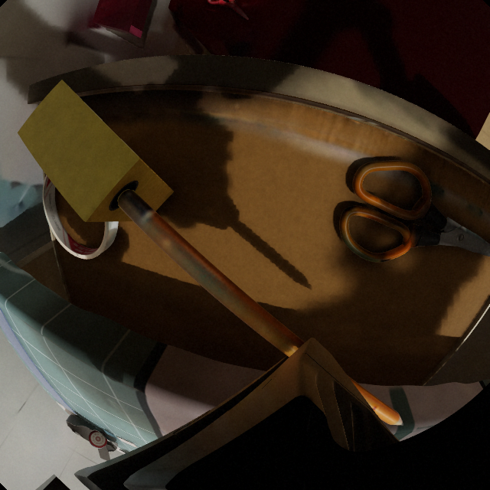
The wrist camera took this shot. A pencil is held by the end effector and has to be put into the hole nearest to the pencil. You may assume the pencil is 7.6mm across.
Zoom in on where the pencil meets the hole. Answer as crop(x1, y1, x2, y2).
crop(80, 150, 180, 250)
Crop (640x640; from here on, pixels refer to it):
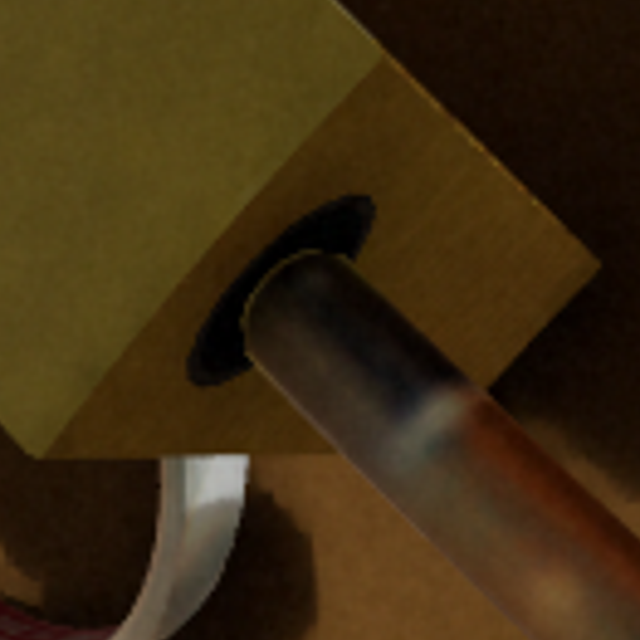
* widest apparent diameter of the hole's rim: 224 px
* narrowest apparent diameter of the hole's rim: 70 px
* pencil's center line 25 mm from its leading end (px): [596, 599]
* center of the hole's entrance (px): [282, 291]

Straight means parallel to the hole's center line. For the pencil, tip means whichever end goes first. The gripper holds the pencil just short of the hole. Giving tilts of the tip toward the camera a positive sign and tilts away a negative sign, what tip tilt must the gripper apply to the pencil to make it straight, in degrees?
+9°

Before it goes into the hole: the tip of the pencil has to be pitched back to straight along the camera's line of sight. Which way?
Toward the lens

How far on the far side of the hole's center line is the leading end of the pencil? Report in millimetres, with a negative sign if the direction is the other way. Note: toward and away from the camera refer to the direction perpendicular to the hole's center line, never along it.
-4.8
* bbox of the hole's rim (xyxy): [200, 207, 362, 375]
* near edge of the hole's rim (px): [256, 264]
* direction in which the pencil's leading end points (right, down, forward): [-0.75, -0.67, -0.04]
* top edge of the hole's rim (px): [362, 211]
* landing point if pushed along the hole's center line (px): [263, 272]
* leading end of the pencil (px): [279, 290]
